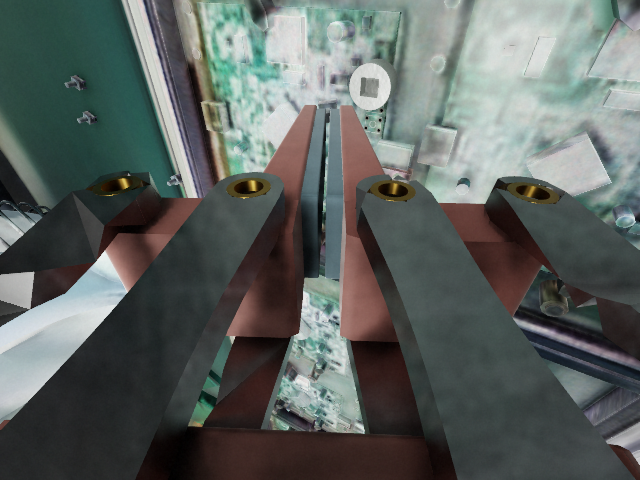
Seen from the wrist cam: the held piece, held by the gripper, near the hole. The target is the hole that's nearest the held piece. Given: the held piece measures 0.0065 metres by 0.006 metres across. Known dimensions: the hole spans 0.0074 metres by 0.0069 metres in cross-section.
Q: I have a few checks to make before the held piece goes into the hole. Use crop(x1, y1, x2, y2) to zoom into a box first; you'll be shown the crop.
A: crop(280, 40, 390, 150)
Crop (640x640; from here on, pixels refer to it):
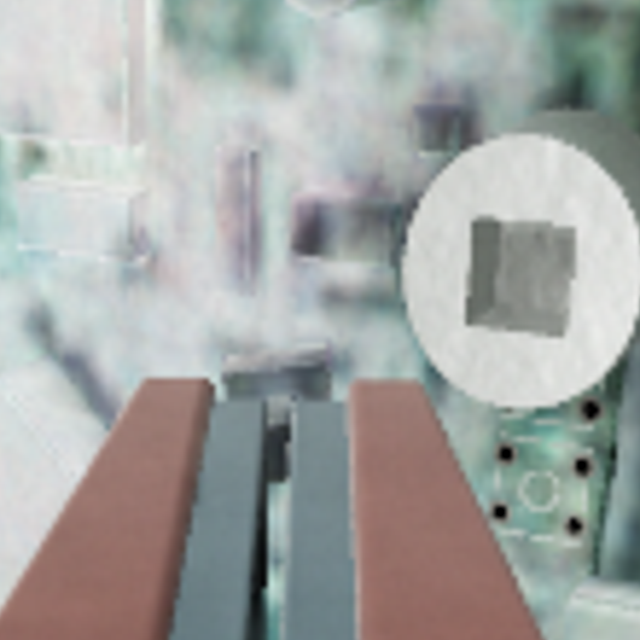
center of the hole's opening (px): [519, 277]
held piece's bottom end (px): [282, 394]
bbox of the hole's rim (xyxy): [463, 215, 579, 339]
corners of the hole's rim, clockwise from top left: [472, 215], [579, 227], [566, 339], [463, 325]
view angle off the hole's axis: 21.7°
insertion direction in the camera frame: [0.44, -0.57, 0.69]
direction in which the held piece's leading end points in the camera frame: [0.04, -0.64, 0.77]
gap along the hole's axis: 24.8 mm
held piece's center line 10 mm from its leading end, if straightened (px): [207, 444]
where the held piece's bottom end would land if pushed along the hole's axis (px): [432, 295]
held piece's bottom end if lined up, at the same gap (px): [380, 377]
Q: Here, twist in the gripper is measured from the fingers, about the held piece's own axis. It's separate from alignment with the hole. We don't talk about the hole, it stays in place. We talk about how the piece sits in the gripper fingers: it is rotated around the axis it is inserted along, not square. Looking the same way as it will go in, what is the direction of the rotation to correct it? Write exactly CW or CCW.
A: CW
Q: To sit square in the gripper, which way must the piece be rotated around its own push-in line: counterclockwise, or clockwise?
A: It must be rotated clockwise, by 7.6 degrees.
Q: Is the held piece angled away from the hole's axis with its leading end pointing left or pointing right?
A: left
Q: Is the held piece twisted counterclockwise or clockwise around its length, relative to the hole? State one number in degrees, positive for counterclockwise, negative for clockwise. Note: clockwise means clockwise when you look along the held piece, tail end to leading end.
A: 7.8
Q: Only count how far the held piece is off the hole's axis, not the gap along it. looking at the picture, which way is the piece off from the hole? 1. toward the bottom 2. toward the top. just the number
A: 1
